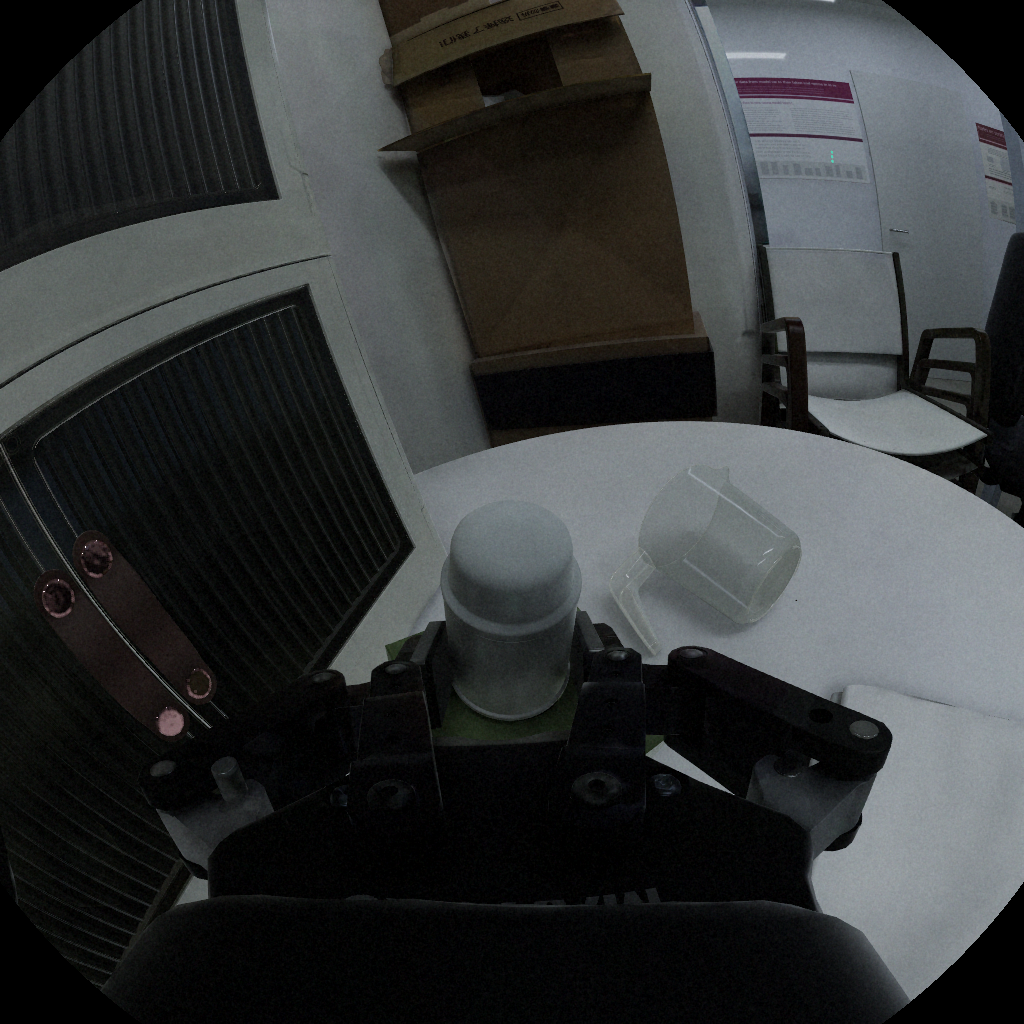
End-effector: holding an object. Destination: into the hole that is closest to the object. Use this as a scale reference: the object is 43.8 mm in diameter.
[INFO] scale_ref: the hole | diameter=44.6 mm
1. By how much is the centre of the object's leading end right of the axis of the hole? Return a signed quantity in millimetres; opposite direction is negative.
-0.1
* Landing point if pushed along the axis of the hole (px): (508,673)
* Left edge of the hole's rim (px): (451,658)
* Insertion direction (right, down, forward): [-0.09, 0.79, 0.61]
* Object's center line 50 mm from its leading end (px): (513,584)
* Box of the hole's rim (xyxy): [449, 622, 567, 721]

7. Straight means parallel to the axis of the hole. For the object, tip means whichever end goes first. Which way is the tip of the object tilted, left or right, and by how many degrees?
Right, 3 degrees

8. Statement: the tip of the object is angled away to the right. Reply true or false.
true
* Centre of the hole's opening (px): (509,668)
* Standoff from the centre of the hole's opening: 5.0 mm

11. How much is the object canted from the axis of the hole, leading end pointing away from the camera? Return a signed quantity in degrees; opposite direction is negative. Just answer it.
6

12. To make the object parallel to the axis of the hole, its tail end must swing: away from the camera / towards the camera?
Away

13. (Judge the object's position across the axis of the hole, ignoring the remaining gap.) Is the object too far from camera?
No
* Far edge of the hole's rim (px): (516,623)
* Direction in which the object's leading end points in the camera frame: [-0.03, 0.73, 0.69]
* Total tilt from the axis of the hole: 7°
